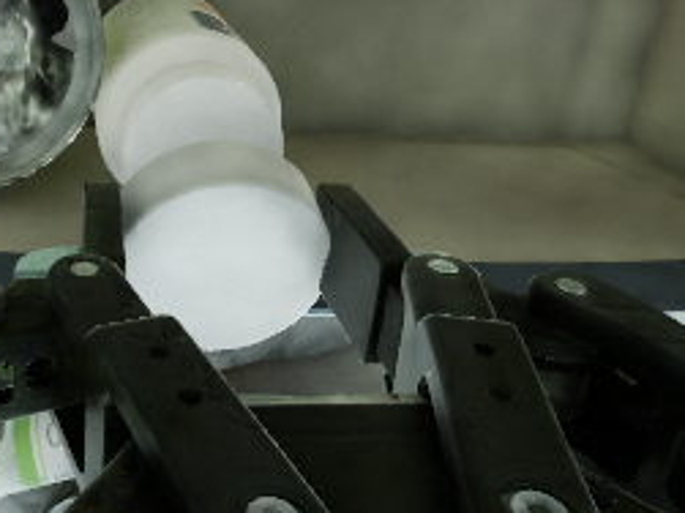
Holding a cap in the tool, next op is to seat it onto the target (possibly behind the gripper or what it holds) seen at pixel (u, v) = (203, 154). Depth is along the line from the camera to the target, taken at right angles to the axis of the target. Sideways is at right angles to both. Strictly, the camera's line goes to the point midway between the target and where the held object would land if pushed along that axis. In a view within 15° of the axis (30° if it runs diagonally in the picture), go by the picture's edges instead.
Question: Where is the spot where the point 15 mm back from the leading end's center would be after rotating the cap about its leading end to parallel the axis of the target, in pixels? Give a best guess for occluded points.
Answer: (224, 260)
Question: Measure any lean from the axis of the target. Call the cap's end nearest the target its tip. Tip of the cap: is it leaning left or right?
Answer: Right.
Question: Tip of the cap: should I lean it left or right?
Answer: Left.
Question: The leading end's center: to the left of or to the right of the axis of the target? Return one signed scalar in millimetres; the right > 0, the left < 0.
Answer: -5.2
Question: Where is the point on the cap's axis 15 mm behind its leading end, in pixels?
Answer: (221, 272)
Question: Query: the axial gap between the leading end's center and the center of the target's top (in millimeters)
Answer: 24.5 mm
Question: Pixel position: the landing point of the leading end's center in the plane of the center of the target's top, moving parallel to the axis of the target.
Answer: (193, 182)
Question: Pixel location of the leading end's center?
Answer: (211, 227)
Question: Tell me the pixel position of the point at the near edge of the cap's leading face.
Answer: (173, 147)
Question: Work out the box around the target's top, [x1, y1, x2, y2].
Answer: [123, 77, 284, 226]
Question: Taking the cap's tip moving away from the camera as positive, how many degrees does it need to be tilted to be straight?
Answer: 10°
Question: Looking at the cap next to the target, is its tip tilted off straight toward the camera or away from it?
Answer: Its tip is tilted off toward the camera.
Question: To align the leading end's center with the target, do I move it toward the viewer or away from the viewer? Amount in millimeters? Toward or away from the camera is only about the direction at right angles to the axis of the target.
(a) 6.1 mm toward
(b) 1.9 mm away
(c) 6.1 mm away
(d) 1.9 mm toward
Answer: a
